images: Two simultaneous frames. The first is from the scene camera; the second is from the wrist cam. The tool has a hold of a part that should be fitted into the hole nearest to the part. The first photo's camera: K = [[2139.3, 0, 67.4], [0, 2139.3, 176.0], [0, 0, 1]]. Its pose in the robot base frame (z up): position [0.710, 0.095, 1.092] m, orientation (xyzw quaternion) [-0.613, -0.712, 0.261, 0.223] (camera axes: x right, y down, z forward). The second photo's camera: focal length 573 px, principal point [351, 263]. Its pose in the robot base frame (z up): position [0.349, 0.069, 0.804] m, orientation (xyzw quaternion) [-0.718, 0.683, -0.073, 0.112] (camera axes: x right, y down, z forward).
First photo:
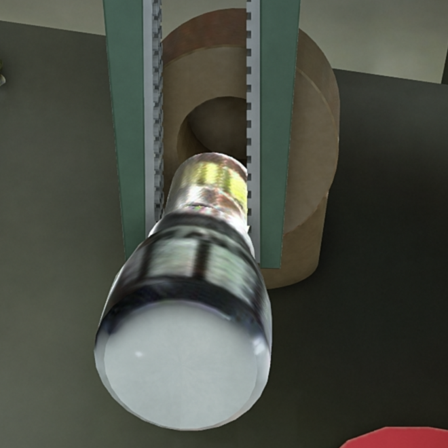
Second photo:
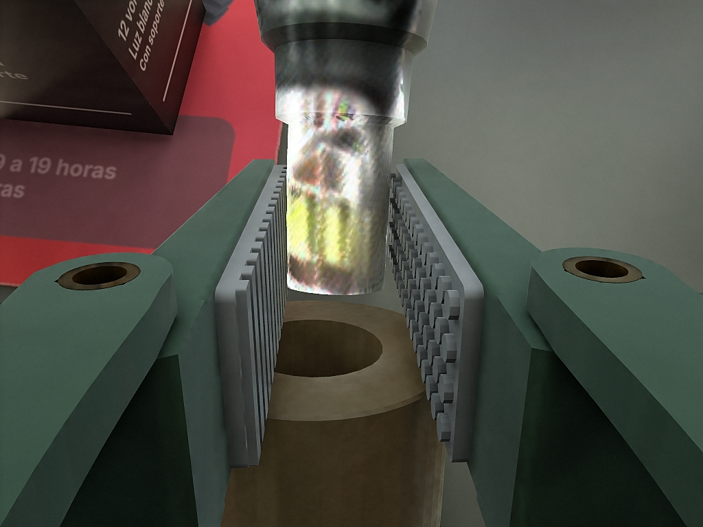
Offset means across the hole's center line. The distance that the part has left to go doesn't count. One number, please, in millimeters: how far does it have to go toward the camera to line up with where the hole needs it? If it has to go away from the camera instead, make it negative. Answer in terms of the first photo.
+8 mm
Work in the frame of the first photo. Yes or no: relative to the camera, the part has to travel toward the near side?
Yes
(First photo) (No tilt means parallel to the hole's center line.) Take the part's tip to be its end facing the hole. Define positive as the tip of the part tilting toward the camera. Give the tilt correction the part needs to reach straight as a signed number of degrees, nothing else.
-8
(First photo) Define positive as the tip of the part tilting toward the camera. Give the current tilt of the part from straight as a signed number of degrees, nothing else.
8
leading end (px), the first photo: [212, 190]
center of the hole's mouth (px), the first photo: [230, 148]
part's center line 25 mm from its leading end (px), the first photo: [203, 239]
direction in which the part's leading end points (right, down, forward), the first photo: [0.15, -0.45, 0.88]
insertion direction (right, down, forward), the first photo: [0.13, -0.32, 0.94]
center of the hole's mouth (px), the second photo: [314, 345]
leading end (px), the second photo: [333, 285]
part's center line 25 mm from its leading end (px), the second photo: [338, 160]
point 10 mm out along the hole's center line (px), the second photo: [314, 296]
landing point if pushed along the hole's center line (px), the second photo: [333, 330]
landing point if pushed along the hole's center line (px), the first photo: [215, 177]
